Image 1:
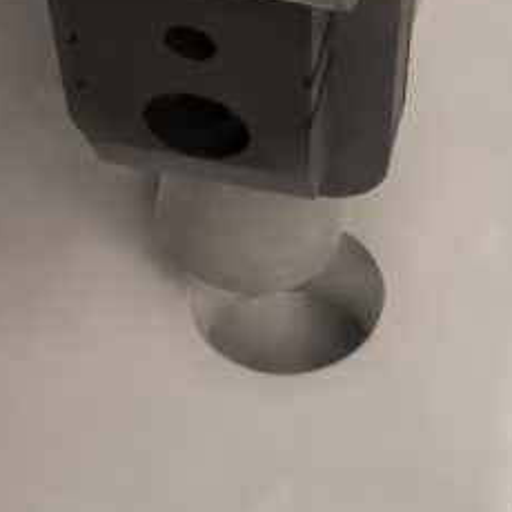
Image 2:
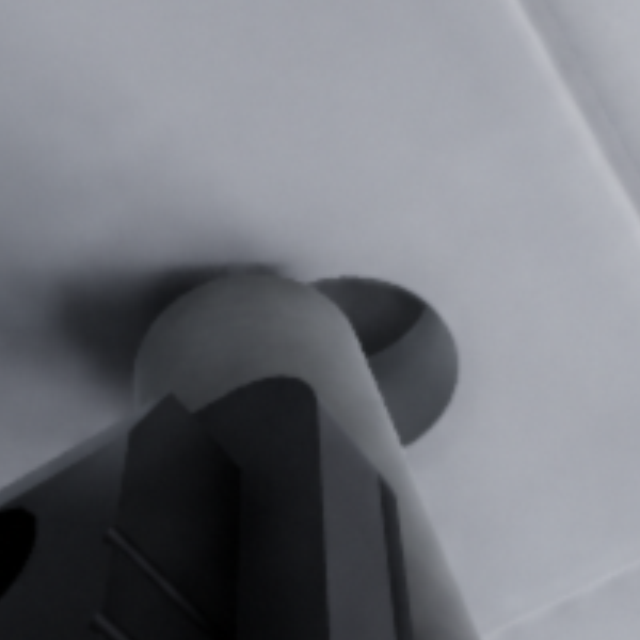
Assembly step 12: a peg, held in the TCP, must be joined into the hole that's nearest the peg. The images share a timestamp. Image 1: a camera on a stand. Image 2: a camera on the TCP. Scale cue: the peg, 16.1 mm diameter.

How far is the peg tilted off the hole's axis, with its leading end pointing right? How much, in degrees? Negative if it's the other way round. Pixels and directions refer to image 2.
-7
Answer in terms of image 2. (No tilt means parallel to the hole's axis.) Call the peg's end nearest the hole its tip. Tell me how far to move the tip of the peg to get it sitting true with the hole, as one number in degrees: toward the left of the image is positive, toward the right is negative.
-7°
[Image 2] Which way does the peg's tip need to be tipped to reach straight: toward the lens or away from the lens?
Toward the lens, by 5°.
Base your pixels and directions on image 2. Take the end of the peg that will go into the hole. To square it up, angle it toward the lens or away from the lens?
Toward the lens
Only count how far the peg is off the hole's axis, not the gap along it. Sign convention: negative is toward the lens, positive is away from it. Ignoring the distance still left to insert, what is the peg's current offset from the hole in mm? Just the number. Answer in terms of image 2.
-2.3
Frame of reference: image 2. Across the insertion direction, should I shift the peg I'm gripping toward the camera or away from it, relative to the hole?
I should shift it away from the camera.
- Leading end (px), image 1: (250, 221)
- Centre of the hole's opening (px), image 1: (288, 291)
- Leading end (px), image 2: (248, 373)
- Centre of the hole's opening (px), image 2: (343, 376)
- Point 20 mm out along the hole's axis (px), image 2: (366, 565)
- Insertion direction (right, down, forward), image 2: [-0.10, -0.60, 0.79]
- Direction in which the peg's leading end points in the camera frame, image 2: [-0.22, -0.52, 0.83]
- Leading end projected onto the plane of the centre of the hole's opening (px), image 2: (248, 356)
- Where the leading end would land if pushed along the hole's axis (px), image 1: (250, 234)
